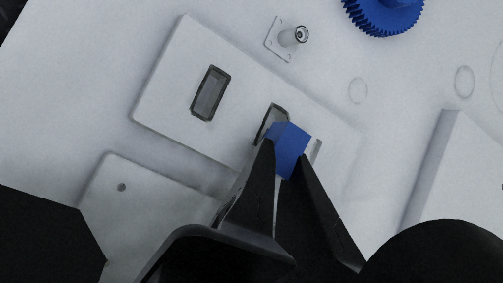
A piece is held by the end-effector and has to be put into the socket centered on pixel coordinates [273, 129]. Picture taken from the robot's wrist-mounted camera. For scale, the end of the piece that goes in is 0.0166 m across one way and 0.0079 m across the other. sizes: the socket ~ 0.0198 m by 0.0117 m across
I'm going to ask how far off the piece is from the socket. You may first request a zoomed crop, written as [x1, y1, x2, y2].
[210, 80, 350, 220]
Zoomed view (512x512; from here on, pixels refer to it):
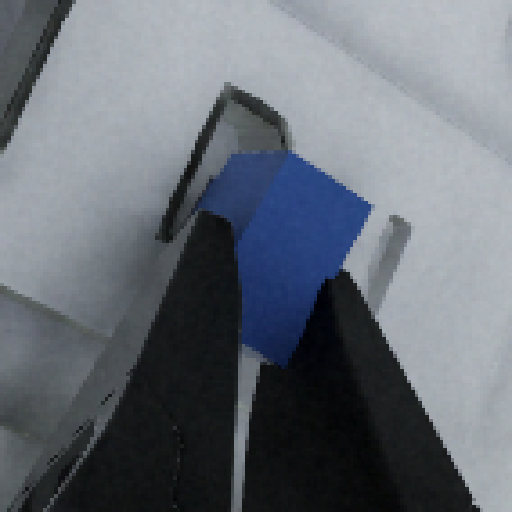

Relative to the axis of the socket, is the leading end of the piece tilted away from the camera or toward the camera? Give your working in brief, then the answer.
Leading end at [203, 248]
20 mm back along its center line: [265, 256]
If it were straight, that would be at [295, 262]
The difference has a component of 27.7 px toward the camera
At about 7.21 px/mm, that's 27.7 / 7.21 = 3.8 mm
Its back end leans asin(3.8 / 20) = 11° that way, so its leading end points away from the camera
Answer: away

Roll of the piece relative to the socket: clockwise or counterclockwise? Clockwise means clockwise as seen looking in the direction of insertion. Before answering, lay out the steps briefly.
Across its leading end, its midline runs from [171, 304] to [235, 192]
Matched to the socket, that would run from [176, 306] to [231, 190]
So it's rolled about 5° clockwise
Answer: clockwise

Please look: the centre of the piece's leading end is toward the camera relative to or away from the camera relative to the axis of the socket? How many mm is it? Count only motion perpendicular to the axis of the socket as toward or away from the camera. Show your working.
Leading end at [203, 248], socket at [233, 183]
Gap along the axis ≈ 3.6 mm
Pushed straight in, it lands at [189, 246]
Its miss has a component of 36.3 px toward the camera
Scale that way ≈ 6.53 px/mm
Offset = 36.3 / 6.53 = 5.6 mm
Answer: 5.6 mm toward

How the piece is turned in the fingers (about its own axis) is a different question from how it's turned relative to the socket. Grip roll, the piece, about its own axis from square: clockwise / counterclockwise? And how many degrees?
8 degrees clockwise

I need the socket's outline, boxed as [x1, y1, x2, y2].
[171, 98, 286, 259]

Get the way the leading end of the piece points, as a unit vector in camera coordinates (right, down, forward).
[-0.32, -0.03, 0.95]

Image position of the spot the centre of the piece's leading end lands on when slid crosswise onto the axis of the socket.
[248, 184]
